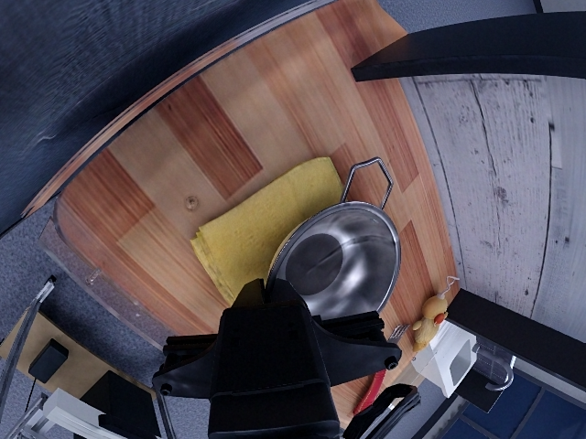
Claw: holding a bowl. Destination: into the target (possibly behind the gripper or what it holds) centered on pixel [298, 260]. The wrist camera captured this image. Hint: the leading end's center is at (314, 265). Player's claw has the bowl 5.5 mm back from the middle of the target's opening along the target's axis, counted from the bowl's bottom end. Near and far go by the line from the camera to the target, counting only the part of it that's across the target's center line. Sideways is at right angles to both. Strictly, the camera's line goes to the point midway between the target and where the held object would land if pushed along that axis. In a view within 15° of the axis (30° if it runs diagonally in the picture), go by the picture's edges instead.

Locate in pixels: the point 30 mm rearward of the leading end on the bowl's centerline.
(341, 285)

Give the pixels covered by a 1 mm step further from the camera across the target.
1.2

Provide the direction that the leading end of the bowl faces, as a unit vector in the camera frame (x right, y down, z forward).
[-0.46, -0.27, 0.84]

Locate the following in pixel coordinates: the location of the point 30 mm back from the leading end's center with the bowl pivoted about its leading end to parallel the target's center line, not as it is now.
(343, 283)

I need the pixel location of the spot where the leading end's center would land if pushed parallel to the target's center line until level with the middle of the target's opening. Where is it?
(310, 262)

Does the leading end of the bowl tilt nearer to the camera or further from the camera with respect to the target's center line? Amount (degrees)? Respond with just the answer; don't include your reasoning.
Further, 1°

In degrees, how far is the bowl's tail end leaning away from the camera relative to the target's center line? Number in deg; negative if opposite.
-1

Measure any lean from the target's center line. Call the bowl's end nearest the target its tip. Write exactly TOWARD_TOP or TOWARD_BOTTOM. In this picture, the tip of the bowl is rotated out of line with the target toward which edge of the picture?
TOWARD_TOP

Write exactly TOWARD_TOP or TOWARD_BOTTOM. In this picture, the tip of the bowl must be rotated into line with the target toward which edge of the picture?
TOWARD_BOTTOM

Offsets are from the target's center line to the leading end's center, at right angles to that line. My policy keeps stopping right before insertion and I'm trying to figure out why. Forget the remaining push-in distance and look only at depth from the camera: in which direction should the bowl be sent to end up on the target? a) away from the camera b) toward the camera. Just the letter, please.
b

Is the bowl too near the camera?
No
